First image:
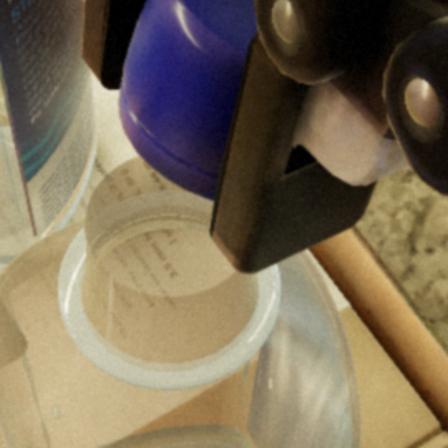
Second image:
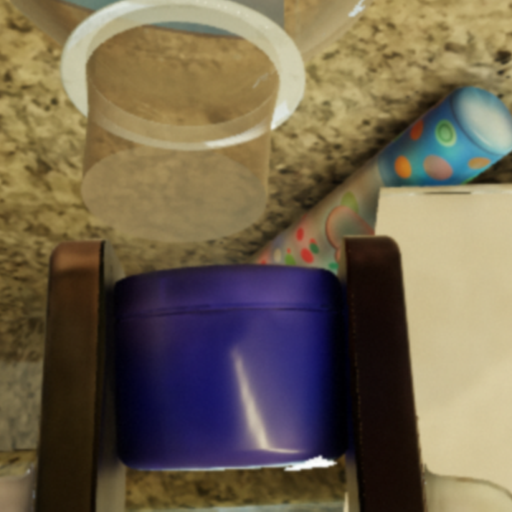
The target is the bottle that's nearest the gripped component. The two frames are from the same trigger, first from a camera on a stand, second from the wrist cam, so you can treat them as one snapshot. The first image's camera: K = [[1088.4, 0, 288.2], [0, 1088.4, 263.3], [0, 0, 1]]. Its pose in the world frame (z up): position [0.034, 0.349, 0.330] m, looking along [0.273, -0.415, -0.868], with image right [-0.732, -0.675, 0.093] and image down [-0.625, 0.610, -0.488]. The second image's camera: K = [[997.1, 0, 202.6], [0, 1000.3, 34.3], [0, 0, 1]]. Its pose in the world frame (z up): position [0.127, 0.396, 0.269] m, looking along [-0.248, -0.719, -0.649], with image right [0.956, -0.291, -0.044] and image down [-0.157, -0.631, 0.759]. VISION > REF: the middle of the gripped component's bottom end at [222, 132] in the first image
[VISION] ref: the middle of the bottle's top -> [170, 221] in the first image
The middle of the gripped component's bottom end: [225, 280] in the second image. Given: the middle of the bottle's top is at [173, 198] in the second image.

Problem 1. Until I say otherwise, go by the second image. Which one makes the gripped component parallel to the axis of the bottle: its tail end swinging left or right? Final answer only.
Left
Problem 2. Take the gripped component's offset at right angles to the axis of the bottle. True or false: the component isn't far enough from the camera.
False
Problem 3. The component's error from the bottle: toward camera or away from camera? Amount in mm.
Away from camera, 11.2 mm.
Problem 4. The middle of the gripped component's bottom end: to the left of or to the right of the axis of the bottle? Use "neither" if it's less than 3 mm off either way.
Right
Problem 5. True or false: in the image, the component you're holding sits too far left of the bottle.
False
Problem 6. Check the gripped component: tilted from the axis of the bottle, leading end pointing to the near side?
Yes
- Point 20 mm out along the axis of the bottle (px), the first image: [170, 133]
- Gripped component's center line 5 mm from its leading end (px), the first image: [233, 104]
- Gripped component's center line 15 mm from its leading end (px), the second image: [230, 404]
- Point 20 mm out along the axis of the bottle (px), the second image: [161, 354]
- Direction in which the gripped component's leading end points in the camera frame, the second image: [-0.04, -0.93, 0.36]
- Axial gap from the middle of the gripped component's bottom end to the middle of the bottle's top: 5.1 mm
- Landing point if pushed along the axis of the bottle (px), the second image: [226, 245]
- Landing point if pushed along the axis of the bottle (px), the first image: [221, 153]
